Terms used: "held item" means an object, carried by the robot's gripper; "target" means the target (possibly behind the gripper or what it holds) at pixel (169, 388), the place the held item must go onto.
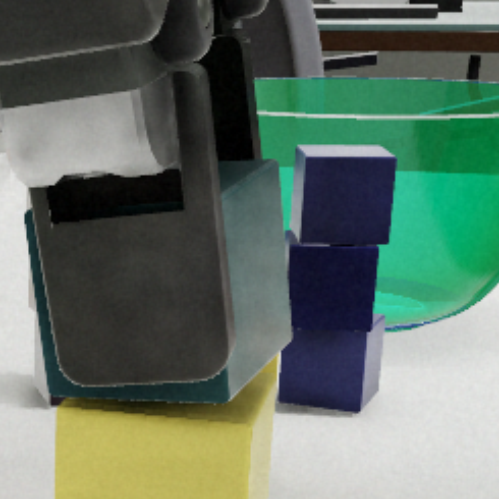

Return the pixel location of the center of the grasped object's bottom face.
(172, 369)
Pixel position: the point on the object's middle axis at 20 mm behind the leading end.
(156, 225)
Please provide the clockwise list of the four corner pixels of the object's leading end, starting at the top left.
(46, 398), (124, 338), (294, 341), (228, 406)
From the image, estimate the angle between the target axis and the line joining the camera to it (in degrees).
73.4°
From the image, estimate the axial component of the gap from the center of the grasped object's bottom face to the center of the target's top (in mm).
3 mm
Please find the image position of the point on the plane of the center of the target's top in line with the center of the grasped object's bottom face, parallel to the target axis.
(171, 388)
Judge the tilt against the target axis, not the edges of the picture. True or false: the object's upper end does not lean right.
true
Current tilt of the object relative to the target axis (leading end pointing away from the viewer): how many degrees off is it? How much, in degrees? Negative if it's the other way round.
+2.8
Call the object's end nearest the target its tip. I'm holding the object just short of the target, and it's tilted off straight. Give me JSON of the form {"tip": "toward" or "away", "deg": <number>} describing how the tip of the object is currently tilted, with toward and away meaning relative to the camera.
{"tip": "away", "deg": 2.8}
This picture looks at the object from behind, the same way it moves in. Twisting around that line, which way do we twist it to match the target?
Counterclockwise.
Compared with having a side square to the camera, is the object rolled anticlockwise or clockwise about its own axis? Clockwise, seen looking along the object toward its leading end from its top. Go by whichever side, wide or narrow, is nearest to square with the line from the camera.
Clockwise
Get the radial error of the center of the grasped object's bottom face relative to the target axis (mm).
0 mm
